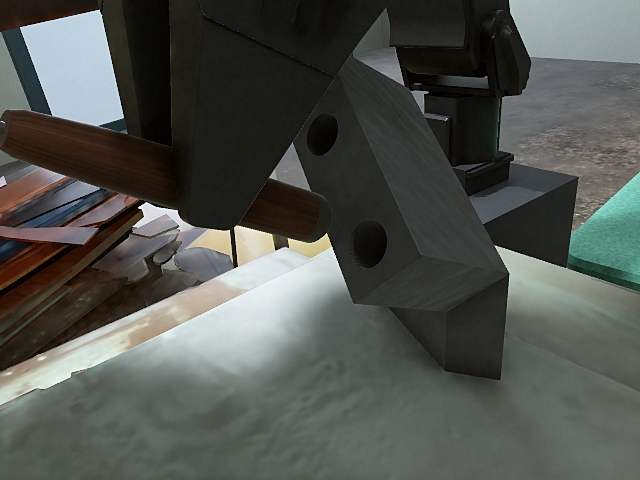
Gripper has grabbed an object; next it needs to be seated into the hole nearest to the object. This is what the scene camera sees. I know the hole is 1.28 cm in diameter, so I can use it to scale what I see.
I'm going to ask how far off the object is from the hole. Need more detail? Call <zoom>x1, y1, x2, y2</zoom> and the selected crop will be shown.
<zoom>230, 130, 430, 330</zoom>
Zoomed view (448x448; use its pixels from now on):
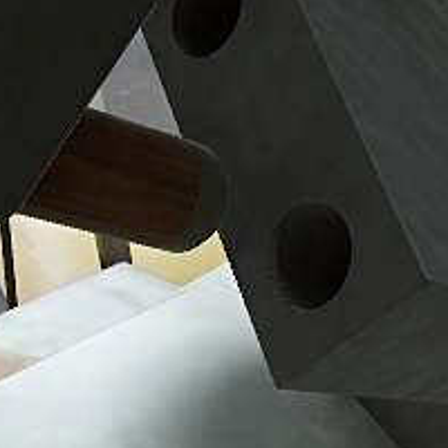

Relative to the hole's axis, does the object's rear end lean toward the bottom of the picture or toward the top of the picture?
up

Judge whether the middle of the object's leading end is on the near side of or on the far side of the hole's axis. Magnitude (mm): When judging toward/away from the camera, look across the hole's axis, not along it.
2.6 mm to the far side

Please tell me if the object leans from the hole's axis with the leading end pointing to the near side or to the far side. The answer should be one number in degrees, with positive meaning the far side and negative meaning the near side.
2

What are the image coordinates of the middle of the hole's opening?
x=307, y=255

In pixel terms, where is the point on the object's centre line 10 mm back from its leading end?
x=130, y=182

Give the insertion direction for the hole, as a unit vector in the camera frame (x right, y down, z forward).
[0.70, 0.14, 0.70]

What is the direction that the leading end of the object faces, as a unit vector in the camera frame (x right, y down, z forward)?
[0.67, 0.17, 0.72]

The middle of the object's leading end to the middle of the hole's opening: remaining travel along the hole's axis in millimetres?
16.8 mm

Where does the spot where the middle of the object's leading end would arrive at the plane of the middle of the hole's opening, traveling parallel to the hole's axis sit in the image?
x=297, y=224

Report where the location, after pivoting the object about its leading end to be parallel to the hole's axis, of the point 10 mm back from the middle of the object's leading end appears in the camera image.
x=128, y=185
